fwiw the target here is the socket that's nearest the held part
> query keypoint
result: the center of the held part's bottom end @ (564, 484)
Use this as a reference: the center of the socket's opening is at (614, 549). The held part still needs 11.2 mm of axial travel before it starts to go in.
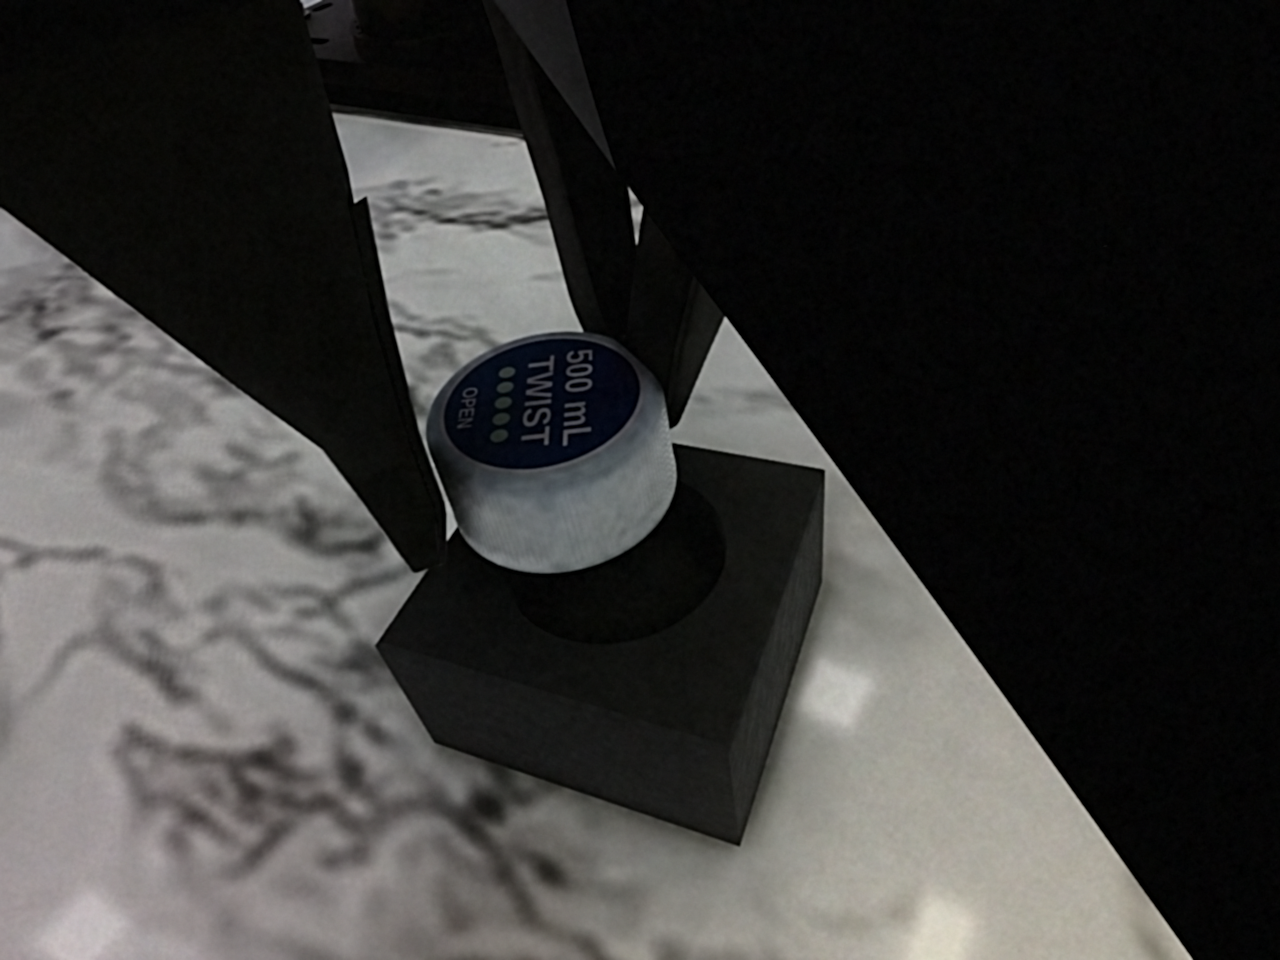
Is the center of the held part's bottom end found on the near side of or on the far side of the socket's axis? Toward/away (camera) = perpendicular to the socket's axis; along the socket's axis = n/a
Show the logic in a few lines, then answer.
Bottom at (564, 484), socket at (614, 549)
Gap along the axis ≈ 11.2 mm
Pushed straight in, it lands at (579, 538)
Its miss has a component of 19.1 px to the far side
Scale that way ≈ 5.19 px/mm
Offset = 19.1 / 5.19 = 3.7 mm
So: far side

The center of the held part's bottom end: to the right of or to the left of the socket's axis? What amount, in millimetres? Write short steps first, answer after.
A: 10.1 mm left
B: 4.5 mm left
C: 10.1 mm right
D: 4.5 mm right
Bottom at (564, 484), socket at (614, 549)
Gap along the axis ≈ 11.2 mm
Pushed straight in, it lands at (579, 538)
Its miss has a component of 31.1 px left
Scale that way ≈ 6.98 px/mm
Offset = 31.1 / 6.98 = 4.5 mm
So: B

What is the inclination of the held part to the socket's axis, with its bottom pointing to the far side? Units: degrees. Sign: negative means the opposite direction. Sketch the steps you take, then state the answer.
If it were straight, the held part would be seen about 46° from end-on
It's seen about 46° from end-on
Its rear end leans 46 - 46 = 0°
So: 0

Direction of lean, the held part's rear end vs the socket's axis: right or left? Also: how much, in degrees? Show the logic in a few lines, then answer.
Bottom at (564, 484)
10 mm back along its center line: (550, 430)
If it were straight, that would be at (549, 430)
The difference has a component of 0.4 px right
At about 7.86 px/mm, that's 0.4 / 7.86 = 0.1 mm
Its rear end leans asin(0.1 / 10) = 1° that way, so its bottom points left
So: right, 1°

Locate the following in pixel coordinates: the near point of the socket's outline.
(638, 639)

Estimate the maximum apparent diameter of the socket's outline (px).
224 px

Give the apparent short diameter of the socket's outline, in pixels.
169 px

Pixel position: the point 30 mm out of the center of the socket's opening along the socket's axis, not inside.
(575, 385)

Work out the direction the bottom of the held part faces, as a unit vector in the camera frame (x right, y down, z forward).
[0.12, 0.69, 0.71]

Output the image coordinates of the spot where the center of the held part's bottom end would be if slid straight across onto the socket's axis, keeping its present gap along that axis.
(601, 495)
